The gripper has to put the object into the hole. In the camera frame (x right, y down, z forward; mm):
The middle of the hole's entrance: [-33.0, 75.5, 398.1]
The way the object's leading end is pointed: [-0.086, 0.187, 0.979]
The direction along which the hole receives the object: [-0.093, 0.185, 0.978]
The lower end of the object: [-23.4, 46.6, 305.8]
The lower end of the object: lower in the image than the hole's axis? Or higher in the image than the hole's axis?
Higher
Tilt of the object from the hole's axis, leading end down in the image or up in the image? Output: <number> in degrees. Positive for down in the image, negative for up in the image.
0
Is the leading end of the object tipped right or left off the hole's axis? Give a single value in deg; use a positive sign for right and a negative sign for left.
0
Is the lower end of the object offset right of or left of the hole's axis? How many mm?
Right, 0.7 mm
